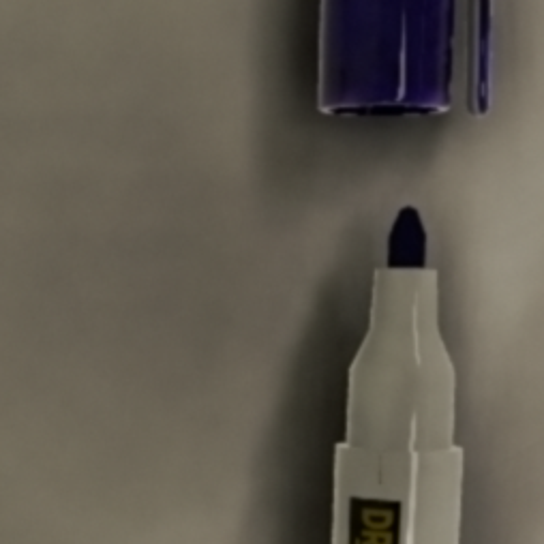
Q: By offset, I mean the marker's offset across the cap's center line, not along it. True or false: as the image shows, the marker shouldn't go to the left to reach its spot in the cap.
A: False
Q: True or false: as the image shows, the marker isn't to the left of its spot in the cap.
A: True
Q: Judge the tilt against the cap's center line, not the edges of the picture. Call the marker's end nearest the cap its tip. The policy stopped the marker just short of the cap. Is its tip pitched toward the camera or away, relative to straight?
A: Its tip is pitched away from the camera.
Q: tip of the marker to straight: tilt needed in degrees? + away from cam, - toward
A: -4°
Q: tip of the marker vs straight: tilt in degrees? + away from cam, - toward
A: +4°
